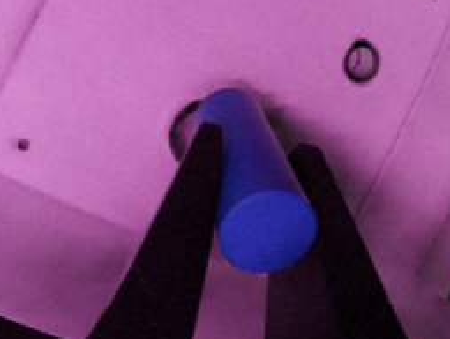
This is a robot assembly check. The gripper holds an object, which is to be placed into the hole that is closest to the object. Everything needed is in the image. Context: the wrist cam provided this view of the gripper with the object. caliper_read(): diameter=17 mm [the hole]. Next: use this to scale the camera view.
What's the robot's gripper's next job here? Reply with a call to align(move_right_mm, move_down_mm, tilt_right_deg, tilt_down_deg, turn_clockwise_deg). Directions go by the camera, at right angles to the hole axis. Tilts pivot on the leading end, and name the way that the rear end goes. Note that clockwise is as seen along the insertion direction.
align(0.4, 10.2, 8, -8, 0)
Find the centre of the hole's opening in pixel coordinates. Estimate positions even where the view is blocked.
(208, 137)
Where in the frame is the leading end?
(228, 119)
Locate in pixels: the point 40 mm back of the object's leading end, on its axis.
(258, 205)
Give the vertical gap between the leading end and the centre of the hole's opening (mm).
20.2 mm
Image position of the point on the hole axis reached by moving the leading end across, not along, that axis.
(229, 160)
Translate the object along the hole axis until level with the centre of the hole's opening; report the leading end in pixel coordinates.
(207, 101)
